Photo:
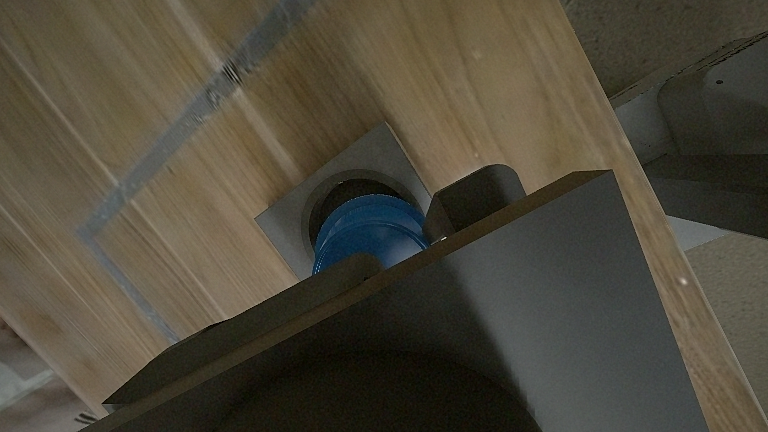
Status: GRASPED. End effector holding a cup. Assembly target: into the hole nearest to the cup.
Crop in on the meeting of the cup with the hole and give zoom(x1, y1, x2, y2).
zoom(270, 140, 510, 380)
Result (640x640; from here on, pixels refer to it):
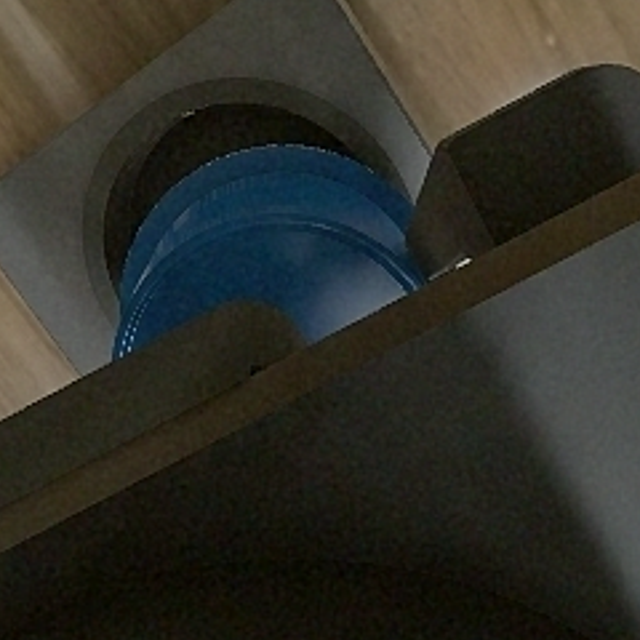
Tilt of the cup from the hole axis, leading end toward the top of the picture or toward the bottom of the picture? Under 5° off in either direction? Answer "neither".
Down
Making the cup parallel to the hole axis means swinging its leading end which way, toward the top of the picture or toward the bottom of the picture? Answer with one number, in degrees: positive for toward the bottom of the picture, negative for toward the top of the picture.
-6
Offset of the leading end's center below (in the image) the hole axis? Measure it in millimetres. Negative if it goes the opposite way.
9
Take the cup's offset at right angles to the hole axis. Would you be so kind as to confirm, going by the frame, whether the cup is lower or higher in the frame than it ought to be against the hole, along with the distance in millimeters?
Lower, 9 mm
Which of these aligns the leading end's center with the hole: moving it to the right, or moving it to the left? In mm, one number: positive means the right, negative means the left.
-13
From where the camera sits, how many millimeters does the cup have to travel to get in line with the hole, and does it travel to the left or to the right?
13 mm, to the left
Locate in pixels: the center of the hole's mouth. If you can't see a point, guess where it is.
(244, 255)
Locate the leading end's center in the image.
(284, 304)
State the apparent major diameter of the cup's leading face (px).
318 px
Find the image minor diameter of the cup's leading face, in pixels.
305 px
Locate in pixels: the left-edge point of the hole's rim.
(103, 247)
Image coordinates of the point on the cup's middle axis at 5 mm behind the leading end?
(284, 310)
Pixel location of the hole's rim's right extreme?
(396, 263)
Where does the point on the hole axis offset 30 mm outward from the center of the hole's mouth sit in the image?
(209, 298)
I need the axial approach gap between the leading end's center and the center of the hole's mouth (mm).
11 mm
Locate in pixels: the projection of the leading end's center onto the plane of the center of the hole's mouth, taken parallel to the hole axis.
(292, 288)
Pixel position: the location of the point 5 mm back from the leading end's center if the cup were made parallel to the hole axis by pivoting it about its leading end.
(280, 312)
